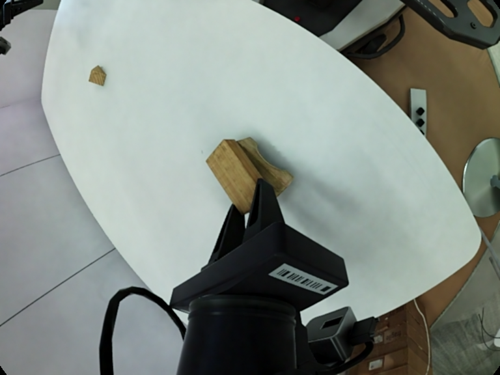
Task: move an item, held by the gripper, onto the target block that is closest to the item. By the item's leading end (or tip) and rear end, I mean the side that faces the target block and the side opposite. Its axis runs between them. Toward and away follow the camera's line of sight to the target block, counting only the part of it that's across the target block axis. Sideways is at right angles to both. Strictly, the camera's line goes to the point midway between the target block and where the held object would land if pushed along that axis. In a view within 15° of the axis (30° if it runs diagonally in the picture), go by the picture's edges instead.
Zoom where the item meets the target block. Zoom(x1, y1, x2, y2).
zoom(170, 70, 320, 220)
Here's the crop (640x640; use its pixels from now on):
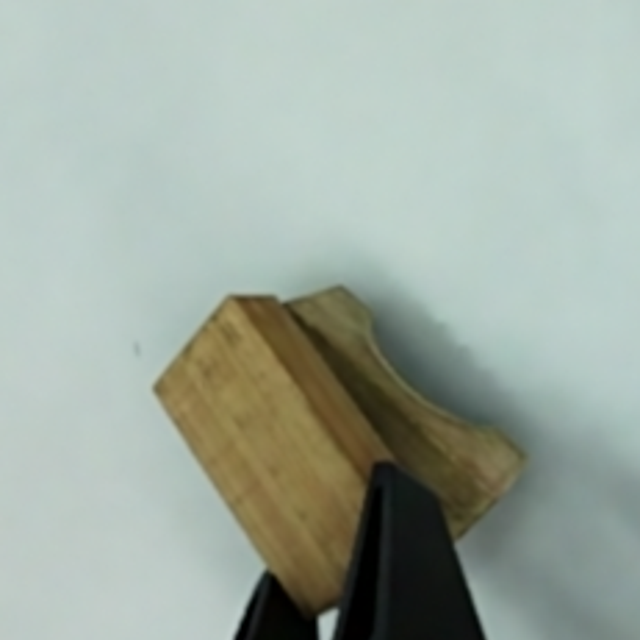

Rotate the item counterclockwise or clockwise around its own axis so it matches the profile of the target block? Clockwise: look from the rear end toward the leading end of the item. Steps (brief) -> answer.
Across its leading end, its midline runs from [235, 338] to [393, 568]
Matched to the target block, that would run from [226, 350] to [405, 557]
So it's rolled about 7° clockwise
Answer: Counterclockwise

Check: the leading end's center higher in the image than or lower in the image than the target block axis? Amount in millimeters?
3.7 mm higher

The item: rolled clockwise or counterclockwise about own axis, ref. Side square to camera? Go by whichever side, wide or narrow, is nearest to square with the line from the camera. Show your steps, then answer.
Across its leading end, its midline runs from [235, 338] to [393, 568]
Square to the camera, that would run from [281, 307] to [341, 589]
So it's rolled about 27° counterclockwise
Answer: Counterclockwise

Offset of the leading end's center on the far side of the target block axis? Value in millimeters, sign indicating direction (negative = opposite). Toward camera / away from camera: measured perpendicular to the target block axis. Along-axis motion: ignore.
+4.4

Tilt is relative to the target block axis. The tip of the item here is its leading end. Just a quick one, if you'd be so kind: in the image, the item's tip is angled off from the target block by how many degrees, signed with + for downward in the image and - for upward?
+11°

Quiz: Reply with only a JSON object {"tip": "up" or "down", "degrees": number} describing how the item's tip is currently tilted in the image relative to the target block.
{"tip": "down", "degrees": 11}
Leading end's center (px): [311, 448]
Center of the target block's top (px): [348, 445]
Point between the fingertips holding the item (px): [341, 529]
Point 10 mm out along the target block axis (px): [327, 460]
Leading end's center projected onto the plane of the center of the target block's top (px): [323, 440]
